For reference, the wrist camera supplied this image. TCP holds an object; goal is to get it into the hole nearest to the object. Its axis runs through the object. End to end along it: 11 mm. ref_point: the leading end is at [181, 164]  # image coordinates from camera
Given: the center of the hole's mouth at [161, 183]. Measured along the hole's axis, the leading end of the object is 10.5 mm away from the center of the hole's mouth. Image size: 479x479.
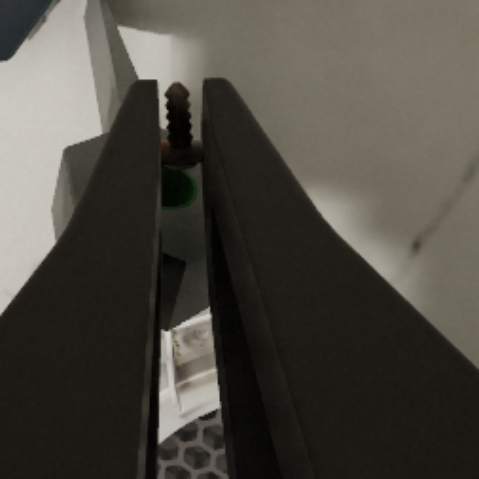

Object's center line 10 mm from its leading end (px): [176, 89]
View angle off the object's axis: 62.7 deg
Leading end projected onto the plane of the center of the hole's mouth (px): [163, 230]
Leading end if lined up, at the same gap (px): [177, 120]
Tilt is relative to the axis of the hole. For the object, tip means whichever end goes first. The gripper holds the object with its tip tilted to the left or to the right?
The tip is tilted to the right.
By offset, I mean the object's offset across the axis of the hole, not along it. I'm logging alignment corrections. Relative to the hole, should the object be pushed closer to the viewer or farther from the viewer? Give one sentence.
It should be pushed farther from the viewer.
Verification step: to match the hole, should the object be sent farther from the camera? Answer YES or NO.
YES
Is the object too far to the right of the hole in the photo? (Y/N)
Y
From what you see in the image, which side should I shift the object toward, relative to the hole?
The left
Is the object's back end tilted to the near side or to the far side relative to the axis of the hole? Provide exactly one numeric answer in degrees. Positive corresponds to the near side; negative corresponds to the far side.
-7.1
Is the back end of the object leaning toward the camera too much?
No
